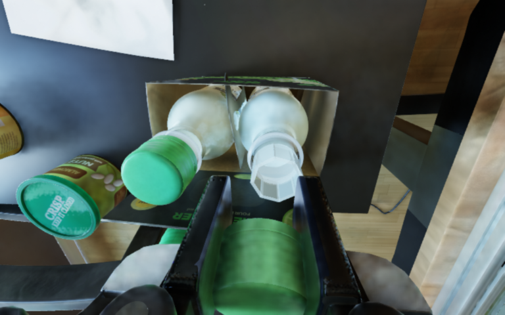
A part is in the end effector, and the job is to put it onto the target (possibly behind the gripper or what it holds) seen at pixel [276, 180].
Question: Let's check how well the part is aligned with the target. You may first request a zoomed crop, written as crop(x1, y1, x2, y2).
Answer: crop(160, 105, 370, 315)
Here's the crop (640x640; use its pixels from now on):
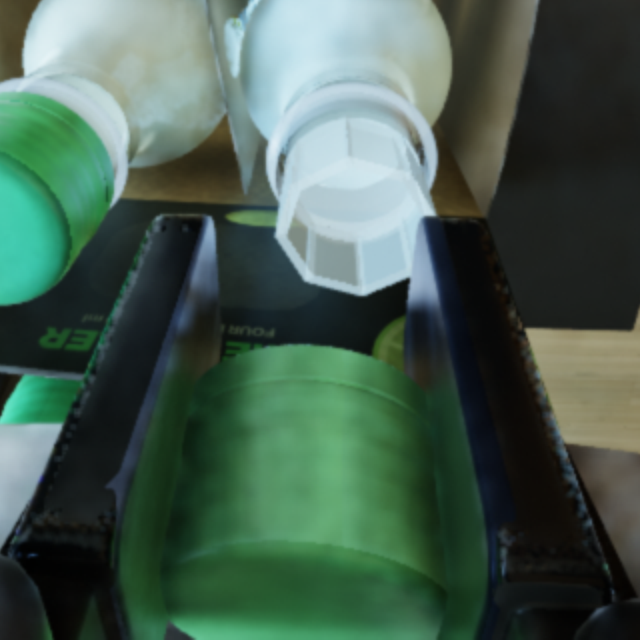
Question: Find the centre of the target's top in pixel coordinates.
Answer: [355, 230]
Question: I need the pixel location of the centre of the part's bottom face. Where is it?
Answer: [309, 422]
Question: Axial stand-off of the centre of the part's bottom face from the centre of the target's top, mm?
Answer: 21.9 mm
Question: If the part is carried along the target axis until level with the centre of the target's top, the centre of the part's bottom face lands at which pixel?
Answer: [313, 292]
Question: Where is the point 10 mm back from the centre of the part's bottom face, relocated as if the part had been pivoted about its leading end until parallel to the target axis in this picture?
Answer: [306, 512]
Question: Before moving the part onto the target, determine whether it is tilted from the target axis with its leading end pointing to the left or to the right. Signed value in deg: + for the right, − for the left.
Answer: +1
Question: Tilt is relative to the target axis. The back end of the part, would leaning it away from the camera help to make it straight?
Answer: No
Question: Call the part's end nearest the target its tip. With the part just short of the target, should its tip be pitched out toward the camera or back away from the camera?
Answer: Back away from the camera
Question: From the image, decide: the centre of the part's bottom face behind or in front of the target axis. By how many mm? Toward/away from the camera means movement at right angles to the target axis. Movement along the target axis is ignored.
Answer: behind, 9.8 mm
